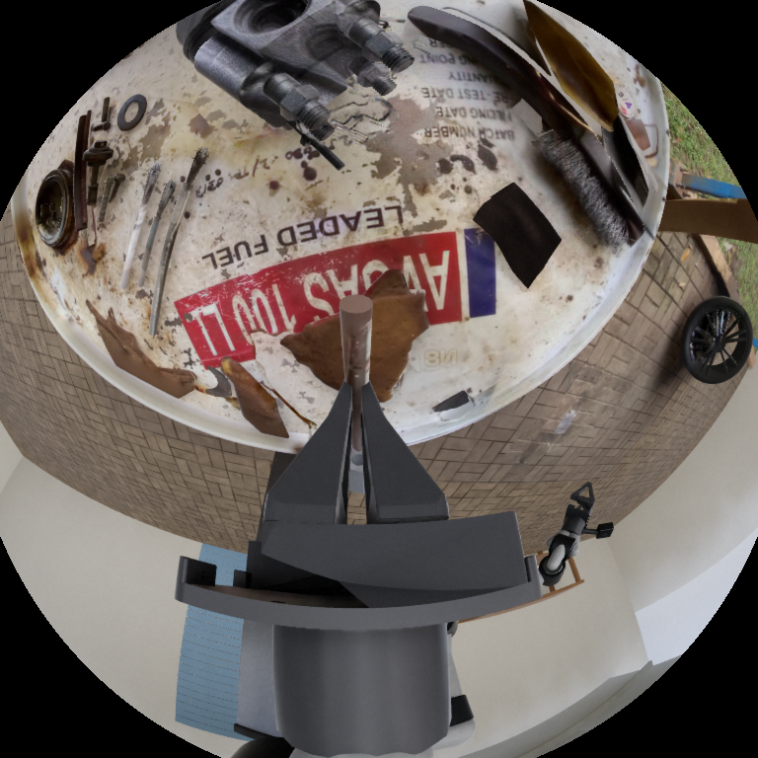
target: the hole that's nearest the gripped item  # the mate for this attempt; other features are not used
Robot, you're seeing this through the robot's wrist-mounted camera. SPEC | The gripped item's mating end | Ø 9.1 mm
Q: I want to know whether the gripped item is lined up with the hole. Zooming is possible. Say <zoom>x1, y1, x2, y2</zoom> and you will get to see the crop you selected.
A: <zoom>310, 380, 410, 480</zoom>
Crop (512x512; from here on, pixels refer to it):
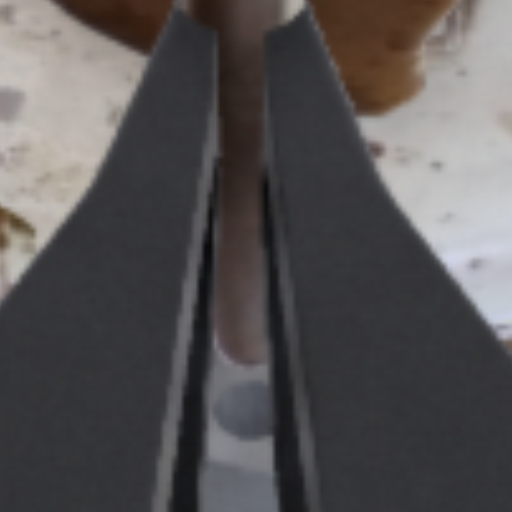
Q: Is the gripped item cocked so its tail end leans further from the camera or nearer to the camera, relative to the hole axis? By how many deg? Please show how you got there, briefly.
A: If it were straight, the gripped item would be seen about 41° from end-on
It's seen about 27° from end-on
Its tail end leans 41 - 27 = 14° nearer to the camera, so its leading end points further from the camera
Answer: Nearer, 14°
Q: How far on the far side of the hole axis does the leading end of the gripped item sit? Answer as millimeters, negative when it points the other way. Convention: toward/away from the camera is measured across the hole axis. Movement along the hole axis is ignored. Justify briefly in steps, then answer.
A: Leading end at x=248, y=340, hole at x=251, y=410
Gap along the axis ≈ 13.9 mm
Pushed straight in, it lands at x=250, y=408
Its miss has a component of 2.0 px further from the camera
Scale that way ≈ 5.88 px/mm
Offset = 2.0 / 5.88 = 0.3 mm
Answer: 0.3
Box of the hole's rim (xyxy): [214, 380, 288, 440]
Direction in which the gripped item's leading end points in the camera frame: [-0.05, 0.65, 0.76]
